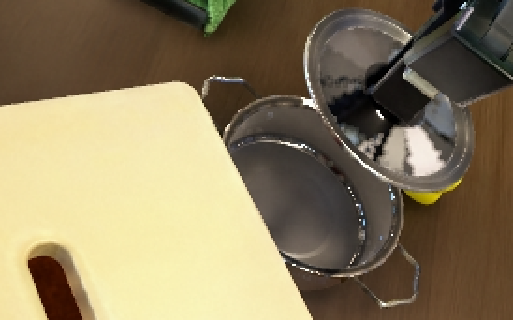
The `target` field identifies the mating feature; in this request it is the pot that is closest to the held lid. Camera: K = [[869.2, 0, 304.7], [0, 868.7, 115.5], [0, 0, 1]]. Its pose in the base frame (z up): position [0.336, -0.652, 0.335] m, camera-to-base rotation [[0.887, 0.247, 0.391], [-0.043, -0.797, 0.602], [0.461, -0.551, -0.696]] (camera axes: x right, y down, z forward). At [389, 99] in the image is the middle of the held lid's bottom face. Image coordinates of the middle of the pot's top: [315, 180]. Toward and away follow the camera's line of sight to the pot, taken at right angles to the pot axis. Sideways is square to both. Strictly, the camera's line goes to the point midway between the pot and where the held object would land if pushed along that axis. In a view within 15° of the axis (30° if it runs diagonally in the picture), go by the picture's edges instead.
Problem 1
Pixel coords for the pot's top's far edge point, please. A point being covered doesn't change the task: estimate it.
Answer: [363, 129]

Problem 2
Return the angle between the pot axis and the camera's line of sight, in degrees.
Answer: 43.2°

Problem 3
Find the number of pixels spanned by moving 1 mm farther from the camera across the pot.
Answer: 1.5

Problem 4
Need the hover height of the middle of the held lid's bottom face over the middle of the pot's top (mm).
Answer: 44.1 mm

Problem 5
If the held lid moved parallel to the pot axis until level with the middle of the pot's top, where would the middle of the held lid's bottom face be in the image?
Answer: [343, 148]

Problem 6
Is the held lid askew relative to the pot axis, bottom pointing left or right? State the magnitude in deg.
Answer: left, 6.0°

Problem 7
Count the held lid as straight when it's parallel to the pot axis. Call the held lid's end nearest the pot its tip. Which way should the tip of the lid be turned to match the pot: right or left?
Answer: Right

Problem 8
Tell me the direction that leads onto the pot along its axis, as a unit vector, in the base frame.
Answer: [0.00, 0.00, -1.00]

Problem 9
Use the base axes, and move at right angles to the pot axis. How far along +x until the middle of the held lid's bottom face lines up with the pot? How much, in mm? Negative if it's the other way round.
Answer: -17.2

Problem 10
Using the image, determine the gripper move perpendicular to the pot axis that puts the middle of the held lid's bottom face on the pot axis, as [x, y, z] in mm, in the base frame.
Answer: [-17.2, -23.6, 0.0]

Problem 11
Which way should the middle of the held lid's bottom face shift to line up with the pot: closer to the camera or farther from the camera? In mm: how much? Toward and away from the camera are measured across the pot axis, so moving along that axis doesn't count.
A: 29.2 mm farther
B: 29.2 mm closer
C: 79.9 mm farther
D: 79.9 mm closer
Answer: B

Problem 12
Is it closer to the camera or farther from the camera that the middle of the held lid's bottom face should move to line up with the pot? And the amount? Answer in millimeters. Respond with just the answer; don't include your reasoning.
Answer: closer, 29.2 mm

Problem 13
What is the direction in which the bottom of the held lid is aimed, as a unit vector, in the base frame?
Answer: [-0.09, 0.05, -0.99]

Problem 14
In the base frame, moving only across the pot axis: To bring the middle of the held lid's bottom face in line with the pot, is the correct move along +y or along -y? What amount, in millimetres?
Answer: -y, 23.6 mm
